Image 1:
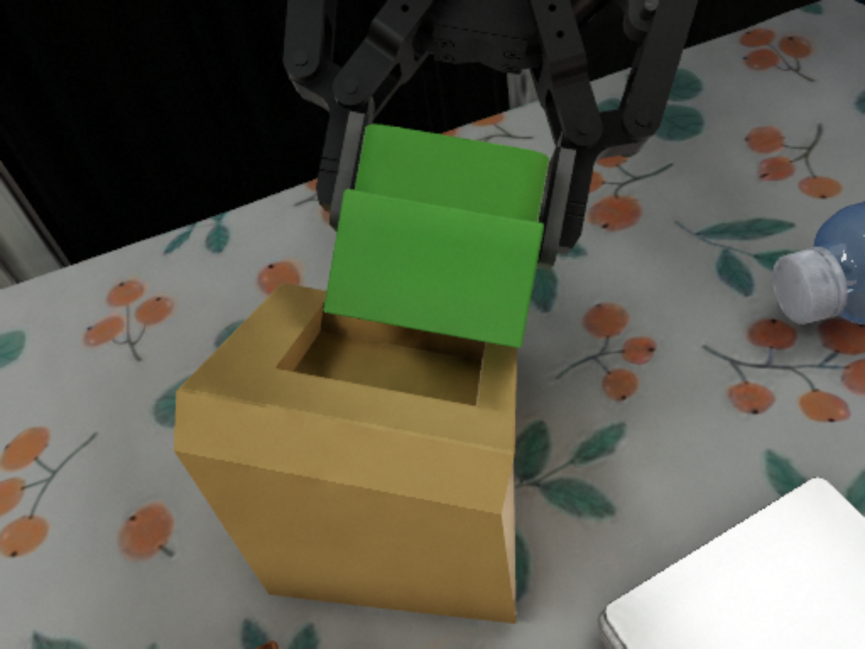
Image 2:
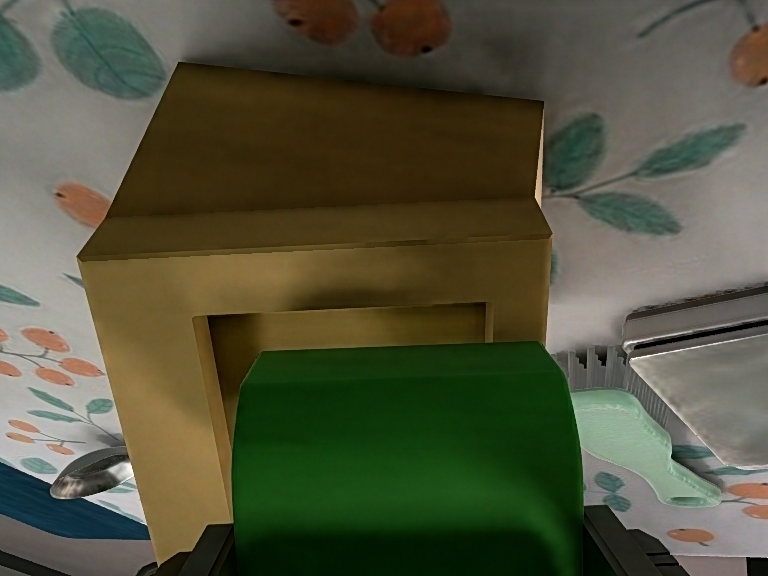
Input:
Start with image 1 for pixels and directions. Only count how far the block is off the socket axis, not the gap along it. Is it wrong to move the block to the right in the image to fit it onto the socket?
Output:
Yes
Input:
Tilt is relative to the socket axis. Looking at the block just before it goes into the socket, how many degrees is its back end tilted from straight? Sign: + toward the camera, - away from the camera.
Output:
-18.3°
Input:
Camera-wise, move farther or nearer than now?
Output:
Farther
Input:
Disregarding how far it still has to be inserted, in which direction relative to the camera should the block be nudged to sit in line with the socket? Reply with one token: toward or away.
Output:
away
